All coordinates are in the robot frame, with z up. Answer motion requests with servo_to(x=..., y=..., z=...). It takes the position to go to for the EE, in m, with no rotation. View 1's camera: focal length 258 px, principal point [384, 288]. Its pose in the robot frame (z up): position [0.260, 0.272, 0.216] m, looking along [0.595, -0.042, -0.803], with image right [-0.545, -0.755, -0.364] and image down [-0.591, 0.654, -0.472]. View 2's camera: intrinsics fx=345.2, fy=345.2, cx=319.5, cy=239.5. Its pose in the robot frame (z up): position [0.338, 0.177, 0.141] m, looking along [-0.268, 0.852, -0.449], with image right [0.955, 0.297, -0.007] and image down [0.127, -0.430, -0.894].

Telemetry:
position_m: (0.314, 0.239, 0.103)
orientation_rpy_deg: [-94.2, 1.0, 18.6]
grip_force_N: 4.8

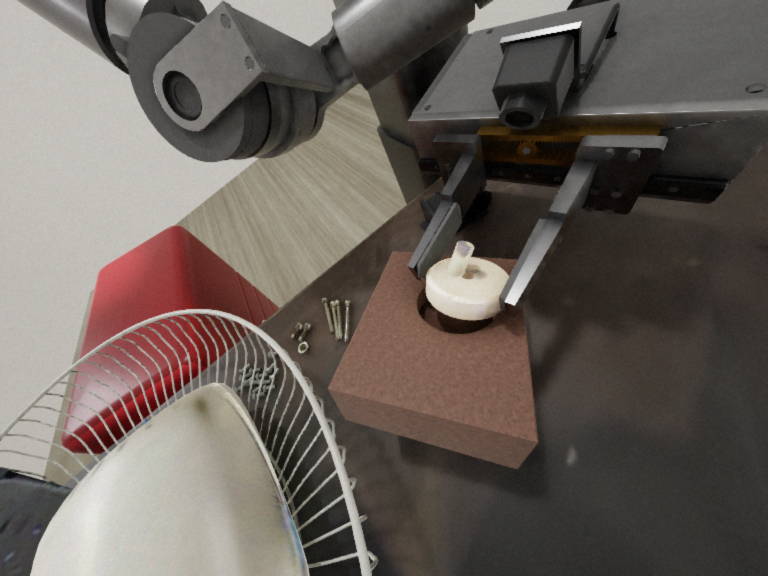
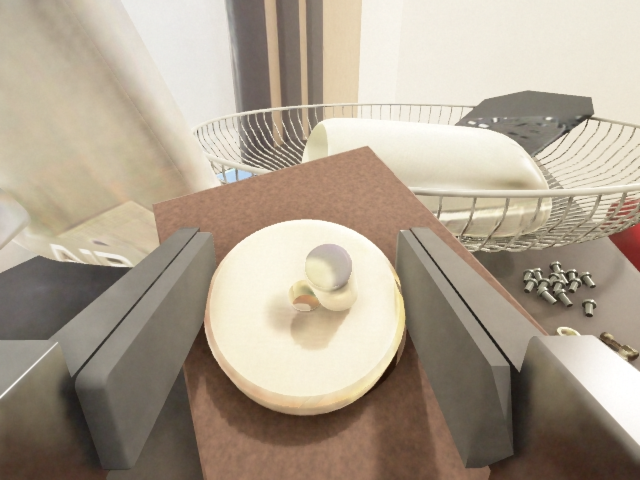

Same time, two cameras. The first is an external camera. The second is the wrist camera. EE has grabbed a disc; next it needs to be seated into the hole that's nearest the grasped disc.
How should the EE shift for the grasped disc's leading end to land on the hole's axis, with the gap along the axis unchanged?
servo_to(x=0.316, y=0.243, z=0.104)
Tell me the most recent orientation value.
[-94.2, 1.0, 18.6]
